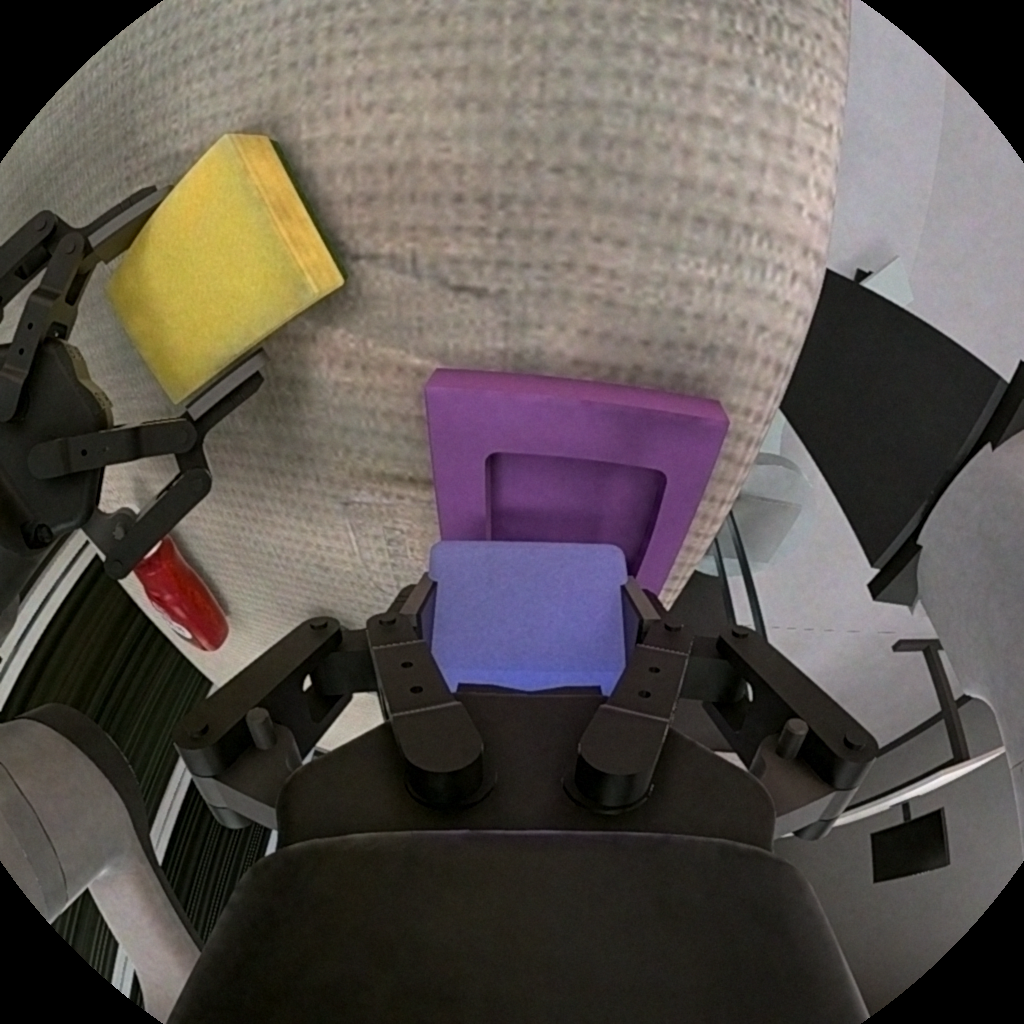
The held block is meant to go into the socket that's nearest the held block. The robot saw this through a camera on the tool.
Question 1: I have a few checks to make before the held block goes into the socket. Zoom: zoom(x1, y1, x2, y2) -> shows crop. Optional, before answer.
zoom(300, 300, 790, 790)
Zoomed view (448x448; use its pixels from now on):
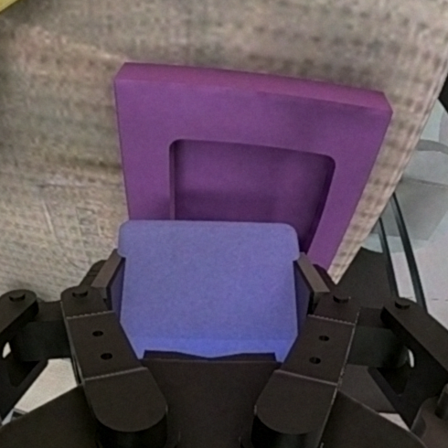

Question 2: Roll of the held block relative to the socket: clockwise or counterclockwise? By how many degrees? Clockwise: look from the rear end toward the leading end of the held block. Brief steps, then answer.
Across its leading end, its midline runs from [133, 248] to [281, 252]
Matched to the socket, that would run from [133, 248] to [281, 252]
So it's rolled about 0°
=> 0°

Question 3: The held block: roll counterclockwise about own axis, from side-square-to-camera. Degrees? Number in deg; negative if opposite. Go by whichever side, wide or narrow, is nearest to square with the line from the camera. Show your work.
Across its leading end, its midline runs from [133, 248] to [281, 252]
Square to the camera, that would run from [133, 248] to [282, 252]
So it's rolled about 1° clockwise
=> -1

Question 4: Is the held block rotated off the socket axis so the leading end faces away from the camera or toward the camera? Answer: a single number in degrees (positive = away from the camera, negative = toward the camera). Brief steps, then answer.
If it were straight, the held block would be seen about 52° from end-on
It's seen about 69° from end-on
Its rear end leans 69 - 52 = 17° away from the camera, so its leading end points toward the camera
=> -17

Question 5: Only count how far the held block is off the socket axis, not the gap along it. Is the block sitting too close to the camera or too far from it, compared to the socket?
Too far

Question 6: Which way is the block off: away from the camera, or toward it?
away
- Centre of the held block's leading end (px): [207, 251]
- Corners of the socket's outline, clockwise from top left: [168, 135], [342, 155], [304, 262], [170, 246]
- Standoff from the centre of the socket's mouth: 18.4 mm
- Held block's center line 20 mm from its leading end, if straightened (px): [202, 287]
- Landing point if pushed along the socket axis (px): [212, 222]
